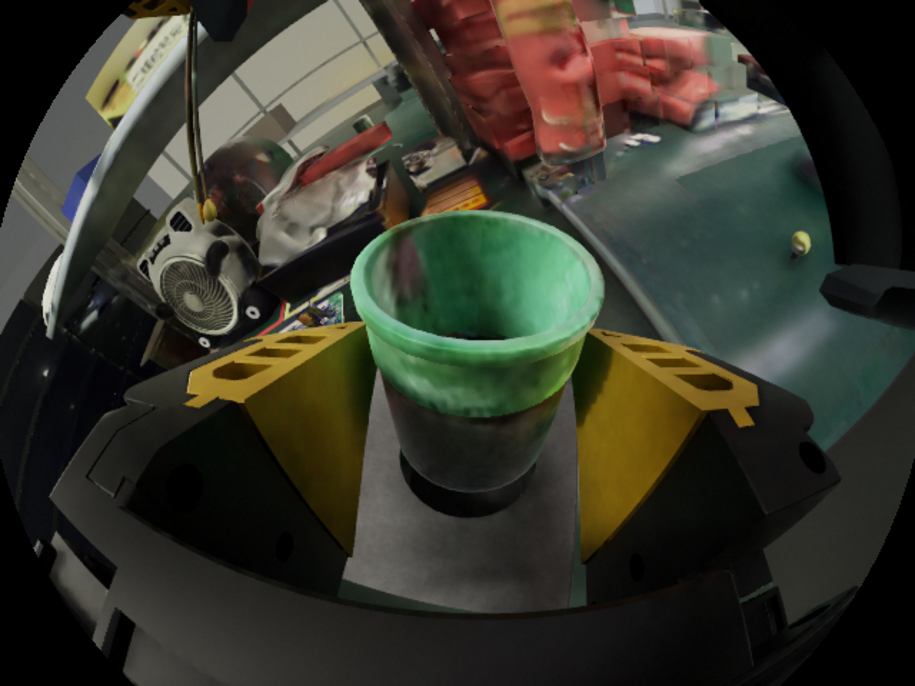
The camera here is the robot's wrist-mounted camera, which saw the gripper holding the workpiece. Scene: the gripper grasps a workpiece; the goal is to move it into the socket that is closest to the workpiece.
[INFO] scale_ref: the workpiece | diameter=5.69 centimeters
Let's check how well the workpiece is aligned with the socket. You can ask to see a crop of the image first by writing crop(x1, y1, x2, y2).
crop(240, 150, 640, 550)
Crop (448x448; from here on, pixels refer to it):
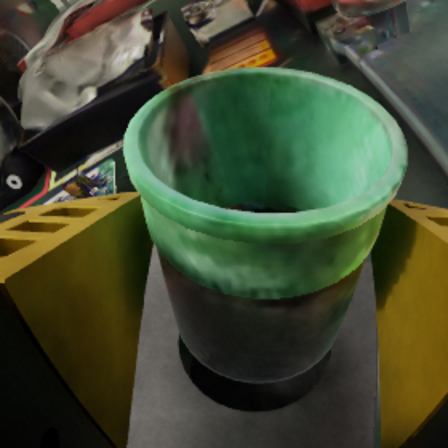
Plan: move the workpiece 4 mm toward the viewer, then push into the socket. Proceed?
Yes. It's already straight, so go ahead.
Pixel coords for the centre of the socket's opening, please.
[255, 337]
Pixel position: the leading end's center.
[258, 304]
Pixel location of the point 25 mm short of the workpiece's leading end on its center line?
[261, 261]
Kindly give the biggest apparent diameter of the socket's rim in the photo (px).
153
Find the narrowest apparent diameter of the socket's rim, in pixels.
137
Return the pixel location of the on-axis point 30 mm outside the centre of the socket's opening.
[257, 297]
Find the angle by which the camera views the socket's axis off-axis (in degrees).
25
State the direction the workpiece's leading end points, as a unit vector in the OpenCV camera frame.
[0.01, 0.69, 0.72]
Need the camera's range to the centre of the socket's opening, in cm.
14.1 cm
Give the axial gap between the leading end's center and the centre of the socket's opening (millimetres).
19
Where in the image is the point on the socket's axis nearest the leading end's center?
[256, 314]
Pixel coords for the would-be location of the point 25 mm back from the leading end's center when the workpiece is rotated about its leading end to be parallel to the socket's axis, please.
[261, 261]
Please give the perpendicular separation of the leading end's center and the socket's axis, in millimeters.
4
